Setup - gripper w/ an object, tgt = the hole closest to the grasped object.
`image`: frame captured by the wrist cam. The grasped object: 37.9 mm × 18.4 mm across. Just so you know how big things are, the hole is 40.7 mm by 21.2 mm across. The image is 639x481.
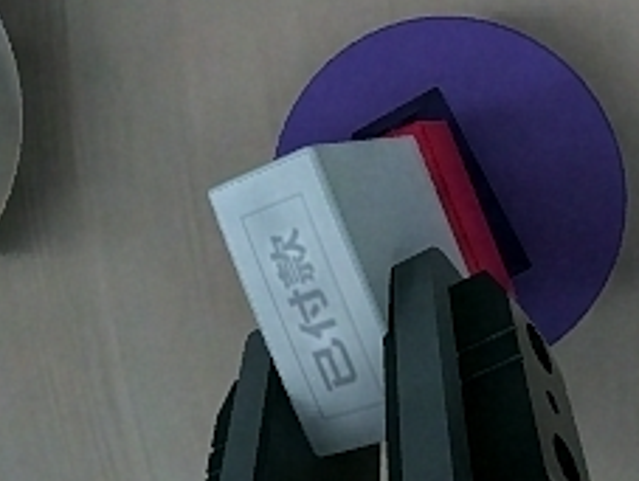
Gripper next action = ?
Twist the object 6° counterclockwise, as seen from its back end. Shift the object 5 mm up in the image. Then guide it straight in.

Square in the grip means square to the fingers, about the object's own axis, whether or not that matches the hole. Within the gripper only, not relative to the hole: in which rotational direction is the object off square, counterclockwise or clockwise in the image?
Clockwise

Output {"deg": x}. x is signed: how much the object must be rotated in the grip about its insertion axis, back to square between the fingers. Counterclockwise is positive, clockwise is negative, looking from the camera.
{"deg": 5}

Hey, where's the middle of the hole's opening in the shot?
(438, 200)

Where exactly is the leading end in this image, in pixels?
(439, 226)

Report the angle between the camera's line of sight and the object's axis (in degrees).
15°

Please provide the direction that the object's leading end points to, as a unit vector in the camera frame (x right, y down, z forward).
[0.22, 0.00, 0.98]

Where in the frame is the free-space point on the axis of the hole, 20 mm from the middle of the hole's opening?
(413, 209)

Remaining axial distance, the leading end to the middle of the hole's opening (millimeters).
Hard to tell from nearly end-on: about 0 to 14 mm. A side view would help.

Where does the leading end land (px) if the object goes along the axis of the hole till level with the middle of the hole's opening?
(442, 224)

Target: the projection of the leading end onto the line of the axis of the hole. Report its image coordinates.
(435, 201)
